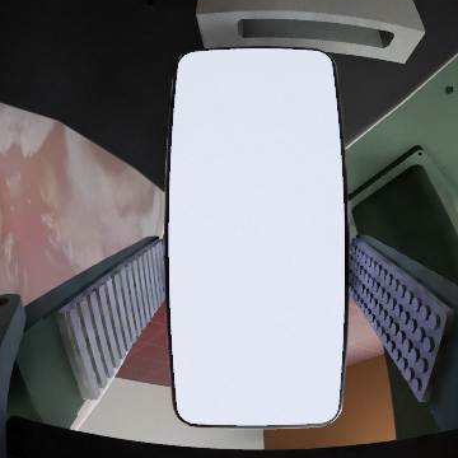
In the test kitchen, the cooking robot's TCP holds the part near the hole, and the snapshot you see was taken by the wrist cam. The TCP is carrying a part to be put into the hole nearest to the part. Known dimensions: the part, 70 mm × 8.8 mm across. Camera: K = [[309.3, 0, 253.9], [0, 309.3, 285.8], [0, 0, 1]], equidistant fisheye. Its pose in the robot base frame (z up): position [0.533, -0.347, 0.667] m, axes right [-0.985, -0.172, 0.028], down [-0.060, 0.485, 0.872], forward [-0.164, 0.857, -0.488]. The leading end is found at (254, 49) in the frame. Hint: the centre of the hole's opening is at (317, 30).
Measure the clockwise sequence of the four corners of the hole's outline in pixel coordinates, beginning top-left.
(236, 19), (396, 33), (387, 49), (238, 38)

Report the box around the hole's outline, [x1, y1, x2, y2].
[236, 19, 396, 49]

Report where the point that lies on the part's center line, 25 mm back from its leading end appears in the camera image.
(255, 93)

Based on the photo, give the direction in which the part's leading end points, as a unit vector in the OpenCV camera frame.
[-0.01, -1.00, -0.07]

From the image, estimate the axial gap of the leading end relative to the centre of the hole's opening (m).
0.0148

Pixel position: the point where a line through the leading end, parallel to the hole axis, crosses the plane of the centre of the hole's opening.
(254, 28)

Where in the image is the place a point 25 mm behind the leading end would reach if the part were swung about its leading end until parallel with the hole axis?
(255, 92)

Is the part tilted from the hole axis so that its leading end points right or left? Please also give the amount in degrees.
0°

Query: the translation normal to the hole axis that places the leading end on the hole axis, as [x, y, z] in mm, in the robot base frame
[-28.9, -5.5, 0.8]

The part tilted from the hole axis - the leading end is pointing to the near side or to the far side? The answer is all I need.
Near side

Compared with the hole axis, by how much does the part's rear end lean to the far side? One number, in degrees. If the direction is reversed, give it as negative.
2

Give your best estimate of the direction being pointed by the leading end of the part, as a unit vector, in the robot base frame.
[0.08, -0.55, -0.83]

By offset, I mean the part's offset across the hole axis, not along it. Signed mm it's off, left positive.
29.2 mm

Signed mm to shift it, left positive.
-29.2 mm

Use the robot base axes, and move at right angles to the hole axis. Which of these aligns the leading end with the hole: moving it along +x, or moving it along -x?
-x

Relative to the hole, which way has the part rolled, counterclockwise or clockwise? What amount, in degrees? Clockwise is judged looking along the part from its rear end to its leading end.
0°

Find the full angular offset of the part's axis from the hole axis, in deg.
3
